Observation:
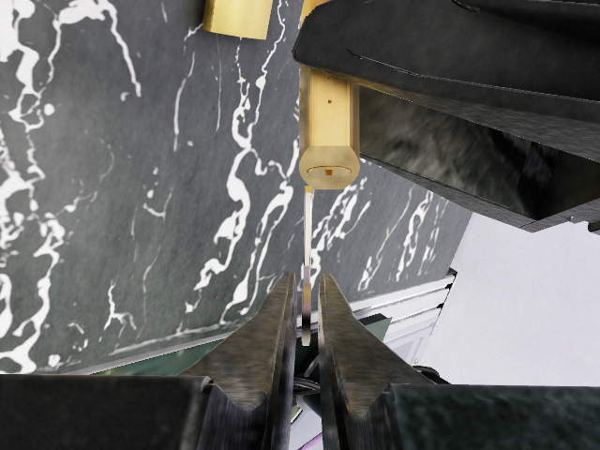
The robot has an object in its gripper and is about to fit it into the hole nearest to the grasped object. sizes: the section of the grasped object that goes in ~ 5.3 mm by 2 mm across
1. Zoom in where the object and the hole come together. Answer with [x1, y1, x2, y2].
[200, 120, 370, 290]
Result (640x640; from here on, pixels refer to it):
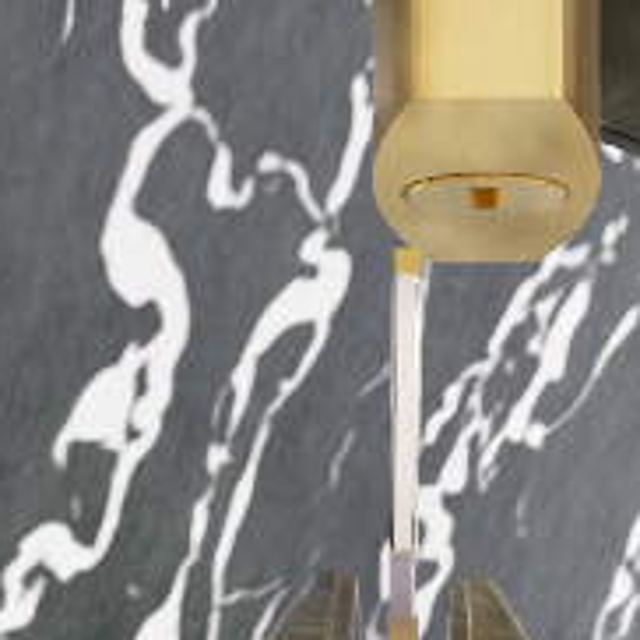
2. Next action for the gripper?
Tilt the object's tail end 9° nearer to the camera, pivoting on its leading end. Shift the object 5.4 mm to the right. Then guide it straight in.
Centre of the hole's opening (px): [485, 197]
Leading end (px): [407, 249]
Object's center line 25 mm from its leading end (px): [402, 609]
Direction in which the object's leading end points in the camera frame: [0.01, -1.00, -0.03]
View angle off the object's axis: 88°
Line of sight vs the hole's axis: 77°
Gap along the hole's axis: 3.6 mm
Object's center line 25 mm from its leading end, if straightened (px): [404, 612]
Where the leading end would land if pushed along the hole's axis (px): [408, 197]
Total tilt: 9°
